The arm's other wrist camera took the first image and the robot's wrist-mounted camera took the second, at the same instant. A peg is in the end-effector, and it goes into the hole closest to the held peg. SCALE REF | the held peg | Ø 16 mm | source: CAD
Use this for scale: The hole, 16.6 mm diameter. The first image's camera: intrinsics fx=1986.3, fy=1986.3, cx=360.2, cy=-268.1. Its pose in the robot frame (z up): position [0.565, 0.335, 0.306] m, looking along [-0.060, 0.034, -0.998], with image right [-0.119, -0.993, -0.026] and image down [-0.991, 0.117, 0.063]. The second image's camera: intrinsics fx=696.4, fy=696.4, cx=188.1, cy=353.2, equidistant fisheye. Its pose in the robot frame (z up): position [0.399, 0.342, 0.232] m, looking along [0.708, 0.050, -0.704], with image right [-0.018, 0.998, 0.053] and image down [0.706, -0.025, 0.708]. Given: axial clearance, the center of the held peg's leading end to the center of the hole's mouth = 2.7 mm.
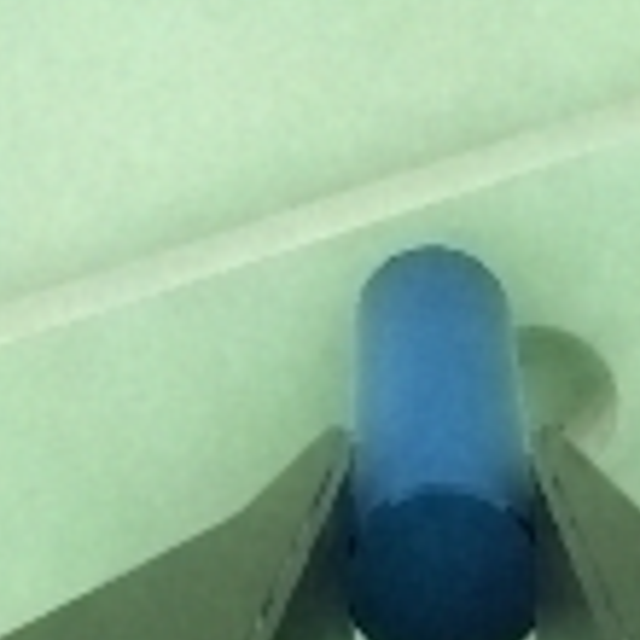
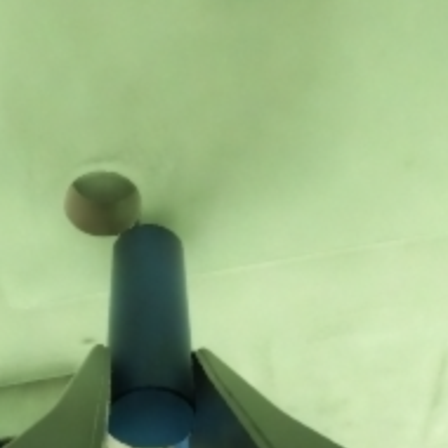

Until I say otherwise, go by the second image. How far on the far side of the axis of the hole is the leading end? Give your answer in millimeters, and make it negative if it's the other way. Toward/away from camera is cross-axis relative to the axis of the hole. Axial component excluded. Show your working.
The second image: leading end at (148, 253), hole at (102, 205)
The first image: leading end at (433, 319), hole at (537, 406)
Let g be the gap along the axis, d the offset away from the second image's camera, and s the offset to the right in the second image
s ≈ 10.2 mm
In the second image it looks 9.9 mm out along the axis: 0.54 g + 0.84 d - 0.05 s = 9.9
In the first image it looks -9.8 mm out along the axis: 0.38 g - 0.92 d - 0.09 s = -9.8
Solving: g = 2.6 mm, d = 10.7 mm
Answer: +10.7

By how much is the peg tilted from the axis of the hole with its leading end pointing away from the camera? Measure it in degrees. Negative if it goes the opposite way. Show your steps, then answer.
If it were straight, the peg would be seen about 37° from end-on
It's seen about 34° from end-on
Its back end leans 37 - 34 = 3° towards the camera, so its leading end points away from the camera
Answer: +3

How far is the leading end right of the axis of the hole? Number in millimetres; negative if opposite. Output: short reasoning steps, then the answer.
Leading end at (148, 253), hole at (102, 205)
Gap along the axis ≈ 2.7 mm
Pushed straight in, it lands at (148, 246)
Its miss has a component of 46.6 px right
Scale that way ≈ 4.55 px/mm
Offset = 46.6 / 4.55 = 10.2 mm
Answer: +10.2
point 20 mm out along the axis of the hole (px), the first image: (550, 492)
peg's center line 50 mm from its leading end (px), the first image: (444, 583)
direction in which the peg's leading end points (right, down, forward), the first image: [0.02, -0.11, 0.99]
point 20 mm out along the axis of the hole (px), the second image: (98, 261)
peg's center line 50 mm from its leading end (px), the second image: (150, 421)
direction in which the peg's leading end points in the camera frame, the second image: [-0.05, -0.67, 0.74]
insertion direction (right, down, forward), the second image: [-0.05, -0.71, 0.70]
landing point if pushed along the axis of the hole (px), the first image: (432, 310)

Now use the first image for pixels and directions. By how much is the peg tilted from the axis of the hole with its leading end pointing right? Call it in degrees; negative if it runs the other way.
0

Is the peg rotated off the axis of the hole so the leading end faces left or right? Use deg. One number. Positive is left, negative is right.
0
